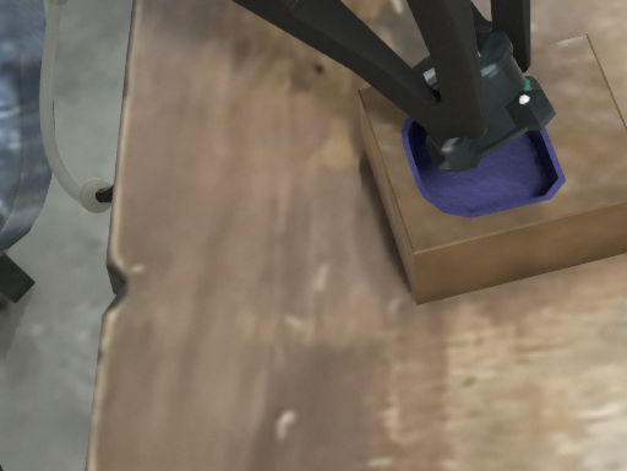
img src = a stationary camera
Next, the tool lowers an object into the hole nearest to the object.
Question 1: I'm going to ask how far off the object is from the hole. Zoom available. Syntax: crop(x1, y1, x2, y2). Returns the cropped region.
crop(327, 20, 627, 320)
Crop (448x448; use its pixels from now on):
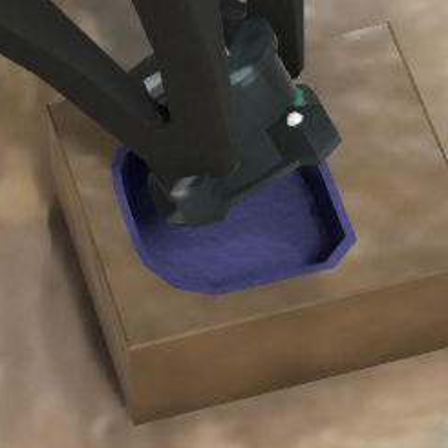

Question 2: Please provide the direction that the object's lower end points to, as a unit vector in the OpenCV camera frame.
[0.50, 0.76, 0.41]

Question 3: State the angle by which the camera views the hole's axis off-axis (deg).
38 degrees

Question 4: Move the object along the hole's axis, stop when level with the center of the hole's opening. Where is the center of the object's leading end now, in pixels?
(243, 203)

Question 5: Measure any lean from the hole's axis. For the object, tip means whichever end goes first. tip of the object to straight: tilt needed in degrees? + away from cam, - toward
+25°

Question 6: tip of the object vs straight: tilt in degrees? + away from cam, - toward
-25°

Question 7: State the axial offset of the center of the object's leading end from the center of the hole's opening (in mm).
13.0 mm

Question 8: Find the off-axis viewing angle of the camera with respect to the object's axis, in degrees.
66 degrees

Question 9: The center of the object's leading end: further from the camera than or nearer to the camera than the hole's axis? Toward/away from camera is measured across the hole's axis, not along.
Nearer

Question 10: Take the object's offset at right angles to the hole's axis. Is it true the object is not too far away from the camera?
Yes

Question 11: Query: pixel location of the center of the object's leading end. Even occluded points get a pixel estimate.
(242, 161)

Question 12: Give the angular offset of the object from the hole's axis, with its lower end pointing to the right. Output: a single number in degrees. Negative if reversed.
26

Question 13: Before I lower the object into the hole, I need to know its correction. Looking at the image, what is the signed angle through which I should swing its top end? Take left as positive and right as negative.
-26°

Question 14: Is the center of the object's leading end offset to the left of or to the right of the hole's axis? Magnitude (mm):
Right, 2.7 mm

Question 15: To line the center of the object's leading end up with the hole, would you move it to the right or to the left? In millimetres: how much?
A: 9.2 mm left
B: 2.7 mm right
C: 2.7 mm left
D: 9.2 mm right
C

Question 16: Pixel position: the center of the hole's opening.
(228, 199)

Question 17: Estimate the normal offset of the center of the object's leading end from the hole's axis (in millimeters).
2.9 mm
